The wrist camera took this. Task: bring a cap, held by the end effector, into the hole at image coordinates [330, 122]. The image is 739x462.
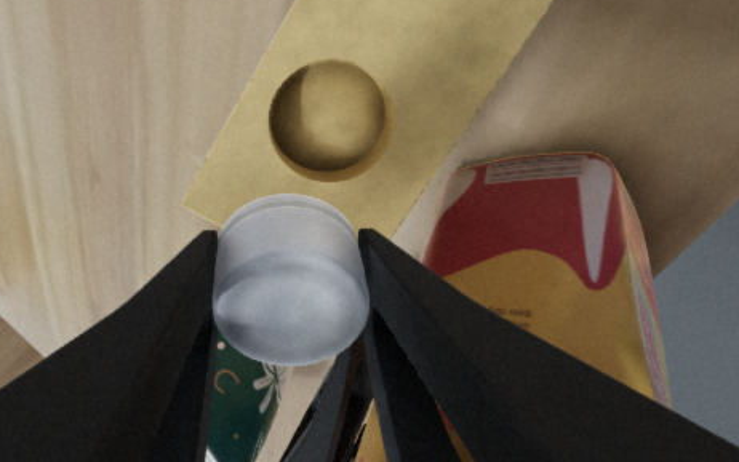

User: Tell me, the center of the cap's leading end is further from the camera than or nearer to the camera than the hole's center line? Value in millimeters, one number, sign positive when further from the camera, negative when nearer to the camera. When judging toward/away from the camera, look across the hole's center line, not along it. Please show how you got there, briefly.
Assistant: Leading end at x=287, y=253, hole at x=330, y=122
Gap along the axis ≈ 31.7 mm
Pushed straight in, it lands at x=283, y=198
Its miss has a component of 61.9 px further from the camera
Scale that way ≈ 3.5 px/mm
Offset = 61.9 / 3.5 = 17.7 mm
Answer: 17.7

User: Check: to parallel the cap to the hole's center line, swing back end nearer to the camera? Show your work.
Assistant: Leading end at x=287, y=253
10 mm back along its center line: x=289, y=289
If it were straight, that would be at x=288, y=279
The difference has a component of 10.7 px further from the camera
At about 4.87 px/mm, that's 10.7 / 4.87 = 2.2 mm
Its back end leans asin(2.2 / 10) = 13° that way, so its leading end points nearer to the camera
Answer: Yes

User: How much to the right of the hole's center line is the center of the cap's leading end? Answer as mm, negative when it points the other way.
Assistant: -18.1

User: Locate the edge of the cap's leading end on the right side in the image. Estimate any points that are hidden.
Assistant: x=357, y=238

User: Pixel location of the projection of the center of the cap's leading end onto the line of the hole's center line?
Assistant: x=351, y=153

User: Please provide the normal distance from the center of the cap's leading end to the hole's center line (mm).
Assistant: 25.3 mm
